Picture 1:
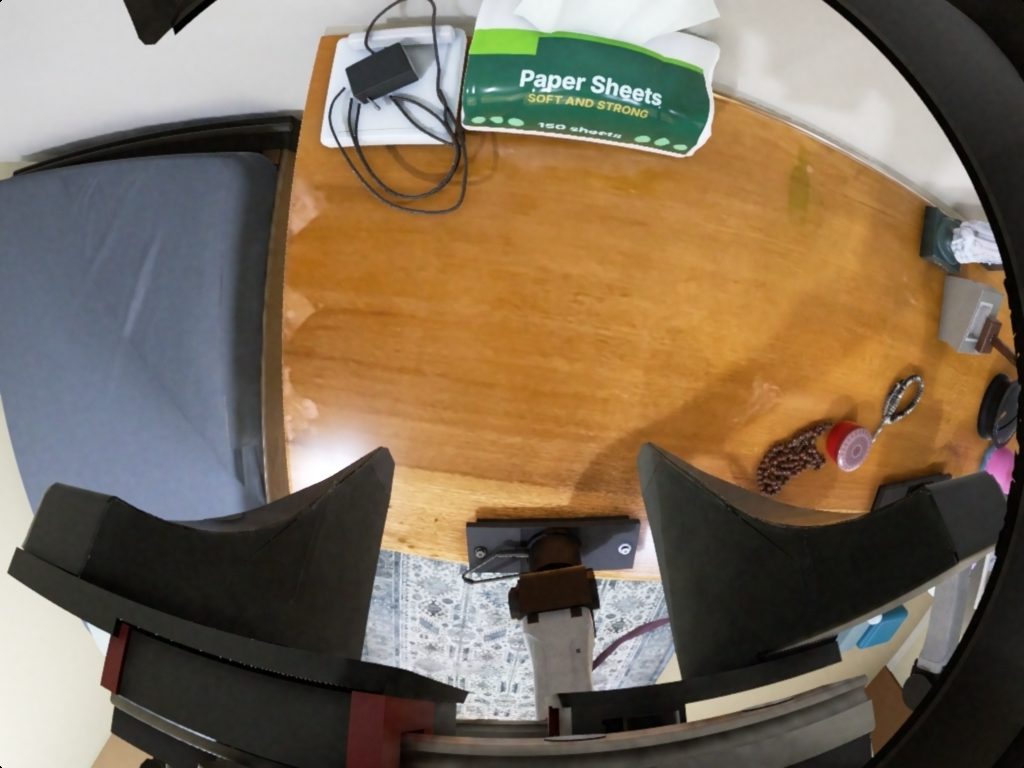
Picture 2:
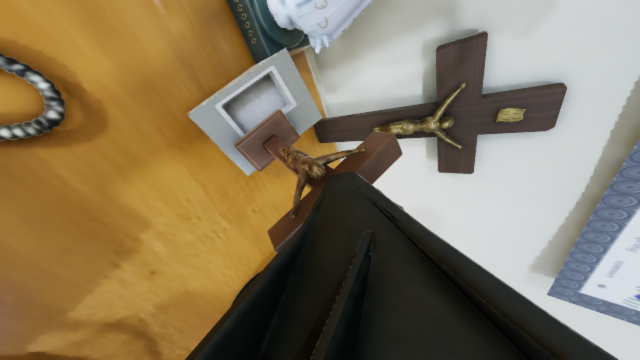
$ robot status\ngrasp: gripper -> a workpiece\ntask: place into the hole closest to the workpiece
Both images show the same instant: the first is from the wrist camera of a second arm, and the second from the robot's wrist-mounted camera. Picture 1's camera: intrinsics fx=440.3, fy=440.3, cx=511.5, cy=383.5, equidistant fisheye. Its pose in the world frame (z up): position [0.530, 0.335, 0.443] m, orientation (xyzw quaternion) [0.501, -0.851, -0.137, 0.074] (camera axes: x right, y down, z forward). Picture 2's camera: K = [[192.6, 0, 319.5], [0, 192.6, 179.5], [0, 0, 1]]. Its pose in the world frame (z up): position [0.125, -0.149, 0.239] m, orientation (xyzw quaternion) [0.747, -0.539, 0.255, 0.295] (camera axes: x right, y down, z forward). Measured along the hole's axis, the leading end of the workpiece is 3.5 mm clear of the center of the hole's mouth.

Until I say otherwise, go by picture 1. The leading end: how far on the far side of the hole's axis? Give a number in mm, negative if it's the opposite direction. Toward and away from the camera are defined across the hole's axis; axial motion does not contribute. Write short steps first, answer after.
Leading end at [985, 333], hole at [979, 322]
Gap along the axis ≈ 3.5 mm
Pushed straight in, it lands at [984, 332]
Its miss has a component of 9.5 px away from the camera
Scale that way ≈ 0.31 px/mm
Offset = 9.5 / 0.31 = 30.6 mm
Answer: 30.6
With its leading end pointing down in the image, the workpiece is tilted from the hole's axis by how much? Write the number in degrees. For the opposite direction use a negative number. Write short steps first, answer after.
Leading end at [985, 333]
50 mm back along its center line: [1006, 352]
If it were straight, that would be at [1006, 353]
The difference has a component of 0.3 px up in the image
At about 0.67 px/mm, that's 0.3 / 0.67 = 0.4 mm
Its back end leans asin(0.4 / 50) = 0° that way
Answer: 0
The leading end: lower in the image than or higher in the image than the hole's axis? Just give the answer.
lower
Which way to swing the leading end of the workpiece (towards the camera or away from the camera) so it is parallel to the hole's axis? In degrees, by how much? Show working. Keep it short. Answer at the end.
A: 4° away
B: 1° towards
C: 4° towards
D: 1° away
If it were straight, the workpiece would be seen about 62° from end-on
It's seen about 58° from end-on
Its back end leans 62 - 58 = 4° towards the camera, so its leading end points away from the camera
Answer: C
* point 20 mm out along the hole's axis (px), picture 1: [988, 329]
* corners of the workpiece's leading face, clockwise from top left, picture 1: [986, 316], [997, 318], [984, 350], [973, 348]
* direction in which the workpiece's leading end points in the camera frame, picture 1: [0.11, -0.58, 0.81]
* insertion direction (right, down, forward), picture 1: [0.05, -0.60, 0.80]
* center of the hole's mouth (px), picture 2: [259, 105]
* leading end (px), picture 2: [266, 139]
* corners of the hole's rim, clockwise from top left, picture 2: [220, 105], [271, 70], [292, 105], [248, 138]
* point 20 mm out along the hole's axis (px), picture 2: [264, 106]
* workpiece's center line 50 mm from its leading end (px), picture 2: [280, 148]
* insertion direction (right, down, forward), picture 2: [-0.46, -0.36, 0.81]
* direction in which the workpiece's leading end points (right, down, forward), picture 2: [-0.45, -0.30, 0.84]
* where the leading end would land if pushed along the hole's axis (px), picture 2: [265, 139]
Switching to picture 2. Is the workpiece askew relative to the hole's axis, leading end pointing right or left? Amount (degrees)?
right, 1°
